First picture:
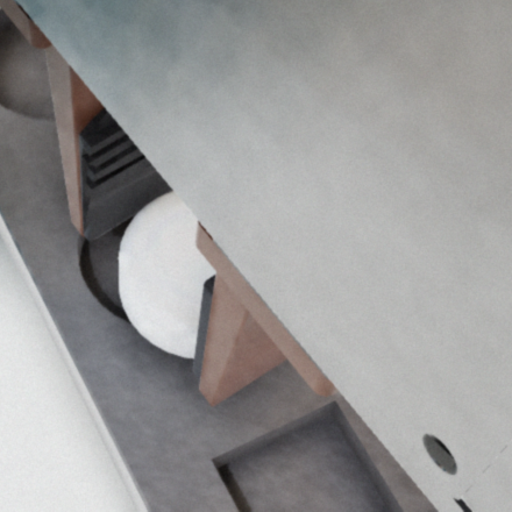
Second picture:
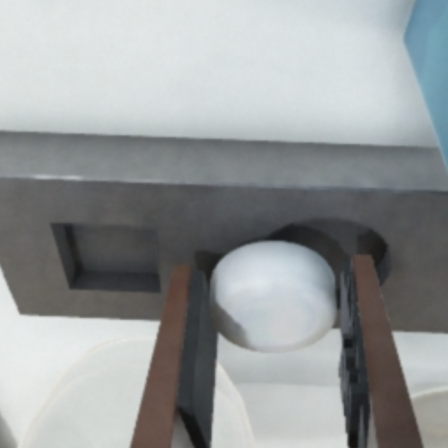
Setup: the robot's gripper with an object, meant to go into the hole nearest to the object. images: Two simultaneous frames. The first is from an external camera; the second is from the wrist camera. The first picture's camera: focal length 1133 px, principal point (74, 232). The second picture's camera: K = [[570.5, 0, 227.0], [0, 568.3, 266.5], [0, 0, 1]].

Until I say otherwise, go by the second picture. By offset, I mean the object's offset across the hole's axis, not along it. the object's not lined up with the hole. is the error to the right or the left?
to the left
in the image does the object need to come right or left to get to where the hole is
right
